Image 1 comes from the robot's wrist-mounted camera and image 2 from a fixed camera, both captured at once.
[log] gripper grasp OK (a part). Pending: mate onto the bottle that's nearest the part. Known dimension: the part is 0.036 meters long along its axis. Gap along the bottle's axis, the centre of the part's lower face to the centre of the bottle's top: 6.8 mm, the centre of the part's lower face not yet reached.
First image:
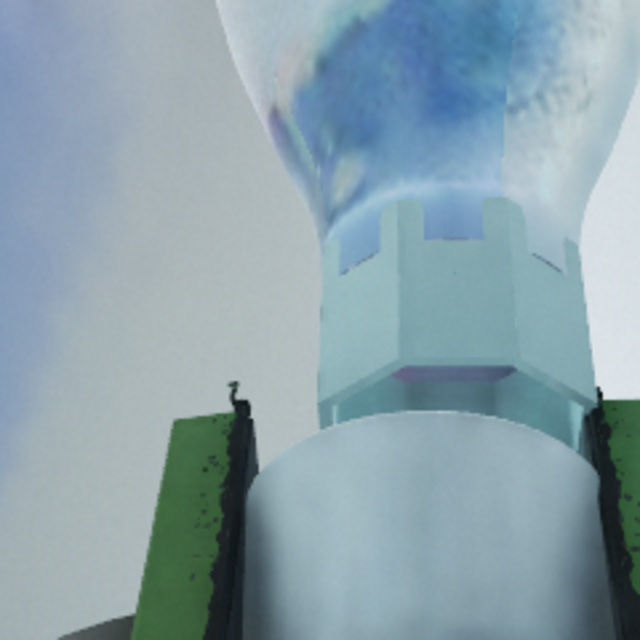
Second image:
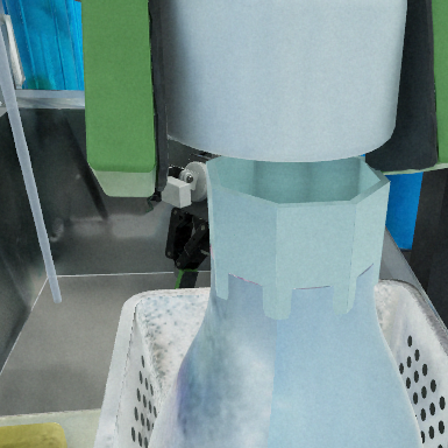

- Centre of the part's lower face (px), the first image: (426, 500)
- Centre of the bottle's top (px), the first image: (456, 434)
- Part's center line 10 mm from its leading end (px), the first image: (429, 607)
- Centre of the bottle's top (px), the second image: (296, 170)
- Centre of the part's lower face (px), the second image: (277, 127)
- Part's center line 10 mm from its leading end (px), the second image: (278, 57)
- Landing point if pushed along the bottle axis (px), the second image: (276, 171)
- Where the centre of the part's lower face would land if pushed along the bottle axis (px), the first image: (424, 434)

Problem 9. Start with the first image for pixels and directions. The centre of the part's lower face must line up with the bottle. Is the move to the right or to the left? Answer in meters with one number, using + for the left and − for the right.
-0.0032

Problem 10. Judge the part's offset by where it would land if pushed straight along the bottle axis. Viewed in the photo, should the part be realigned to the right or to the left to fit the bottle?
Right

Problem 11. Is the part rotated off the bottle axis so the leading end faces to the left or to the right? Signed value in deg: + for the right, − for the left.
0

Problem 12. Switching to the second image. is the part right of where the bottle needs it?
no

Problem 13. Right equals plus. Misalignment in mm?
-3.1 mm
